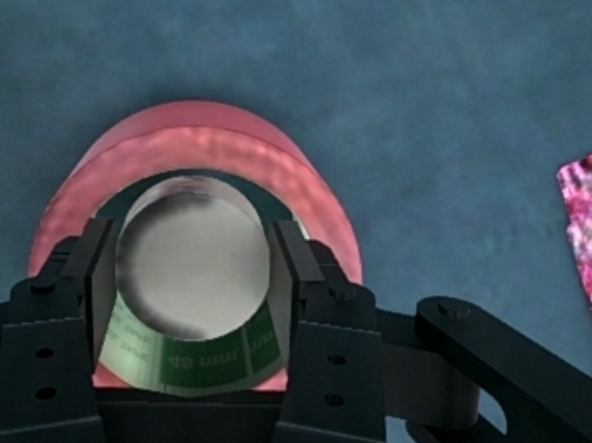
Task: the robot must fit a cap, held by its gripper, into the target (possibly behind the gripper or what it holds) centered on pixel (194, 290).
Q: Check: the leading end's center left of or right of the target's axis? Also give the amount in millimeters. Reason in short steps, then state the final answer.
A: Leading end at x=192, y=243, target at x=194, y=290
Gap along the axis ≈ 4.9 mm
Pushed straight in, it lands at x=192, y=237
Its miss has a component of 1.5 px left
Scale that way ≈ 3.39 px/mm
Offset = 1.5 / 3.39 = 0.4 mm
Final answer: 0.4 mm left
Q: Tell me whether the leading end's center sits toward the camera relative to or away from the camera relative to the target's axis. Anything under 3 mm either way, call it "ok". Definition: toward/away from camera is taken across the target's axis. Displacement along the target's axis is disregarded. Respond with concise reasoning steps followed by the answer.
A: Leading end at x=192, y=243, target at x=194, y=290
Gap along the axis ≈ 4.9 mm
Pushed straight in, it lands at x=192, y=237
Its miss has a component of 53.2 px toward the camera
Scale that way ≈ 3.17 px/mm
Offset = 53.2 / 3.17 = 16.8 mm
Final answer: Toward
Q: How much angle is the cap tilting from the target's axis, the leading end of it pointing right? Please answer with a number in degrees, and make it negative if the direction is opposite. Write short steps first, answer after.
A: Leading end at x=192, y=243
10 mm back along its center line: x=192, y=257
If it were straight, that would be at x=192, y=257
The difference has a component of 0.1 px left
At about 3.73 px/mm, that's 0.1 / 3.73 = 0.0 mm
Its back end leans asin(0.0 / 10) = 0° that way
Final answer: 0
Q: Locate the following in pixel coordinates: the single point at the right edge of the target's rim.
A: x=322, y=291
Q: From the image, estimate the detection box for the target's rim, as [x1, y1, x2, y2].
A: [67, 168, 321, 401]
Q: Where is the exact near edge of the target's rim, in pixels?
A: x=194, y=167
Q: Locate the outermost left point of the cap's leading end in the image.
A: x=121, y=243
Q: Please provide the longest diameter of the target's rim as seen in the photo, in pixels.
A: 254
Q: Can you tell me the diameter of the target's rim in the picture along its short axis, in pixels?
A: 234
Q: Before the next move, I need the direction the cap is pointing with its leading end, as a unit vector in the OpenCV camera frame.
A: [0.02, -0.19, 0.98]
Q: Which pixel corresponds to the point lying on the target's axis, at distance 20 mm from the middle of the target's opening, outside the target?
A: x=194, y=324
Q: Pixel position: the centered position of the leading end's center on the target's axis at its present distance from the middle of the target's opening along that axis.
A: x=194, y=297
